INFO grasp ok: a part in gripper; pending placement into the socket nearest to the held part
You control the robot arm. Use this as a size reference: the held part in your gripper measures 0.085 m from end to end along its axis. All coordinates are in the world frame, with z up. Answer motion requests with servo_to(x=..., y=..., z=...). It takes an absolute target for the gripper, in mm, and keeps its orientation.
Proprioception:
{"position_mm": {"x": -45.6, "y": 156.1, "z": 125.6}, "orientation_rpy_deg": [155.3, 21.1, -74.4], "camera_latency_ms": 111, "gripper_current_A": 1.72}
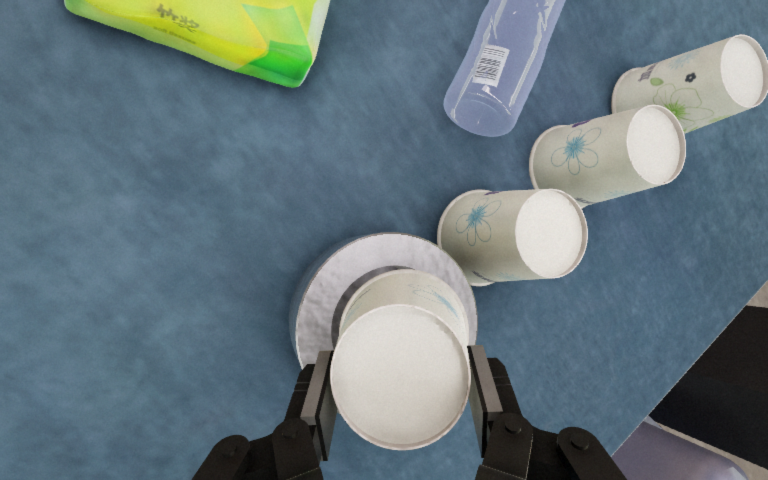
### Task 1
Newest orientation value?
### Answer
[155.3, 21.1, -74.4]

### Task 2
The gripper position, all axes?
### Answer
{"x": -45.6, "y": 156.1, "z": 125.6}
